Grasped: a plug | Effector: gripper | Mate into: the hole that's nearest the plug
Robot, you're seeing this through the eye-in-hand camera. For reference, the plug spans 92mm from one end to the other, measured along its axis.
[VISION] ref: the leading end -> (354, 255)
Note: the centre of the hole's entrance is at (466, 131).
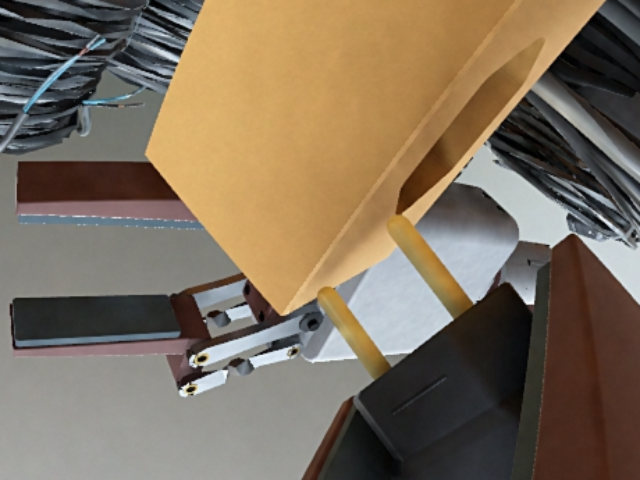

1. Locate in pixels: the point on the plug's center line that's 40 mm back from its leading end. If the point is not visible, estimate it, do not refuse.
(501, 453)
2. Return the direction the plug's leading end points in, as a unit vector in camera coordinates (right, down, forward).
[-0.59, -0.79, 0.16]
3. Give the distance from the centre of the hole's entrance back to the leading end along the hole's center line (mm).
2 mm
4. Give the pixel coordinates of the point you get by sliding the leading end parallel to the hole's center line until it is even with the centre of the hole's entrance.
(345, 245)
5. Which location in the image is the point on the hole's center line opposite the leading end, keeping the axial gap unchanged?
(476, 140)
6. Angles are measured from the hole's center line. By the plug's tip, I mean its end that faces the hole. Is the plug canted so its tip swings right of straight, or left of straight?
Right
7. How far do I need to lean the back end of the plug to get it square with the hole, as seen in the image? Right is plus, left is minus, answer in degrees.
6°
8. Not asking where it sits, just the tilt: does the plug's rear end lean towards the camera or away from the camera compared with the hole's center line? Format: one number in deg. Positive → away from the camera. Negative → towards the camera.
-3
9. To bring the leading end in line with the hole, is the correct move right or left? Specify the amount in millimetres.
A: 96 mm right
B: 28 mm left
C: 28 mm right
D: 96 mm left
C
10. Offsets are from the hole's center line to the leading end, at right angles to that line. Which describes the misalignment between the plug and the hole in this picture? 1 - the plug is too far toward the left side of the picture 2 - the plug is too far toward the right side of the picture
1
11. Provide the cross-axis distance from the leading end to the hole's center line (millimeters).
28 mm
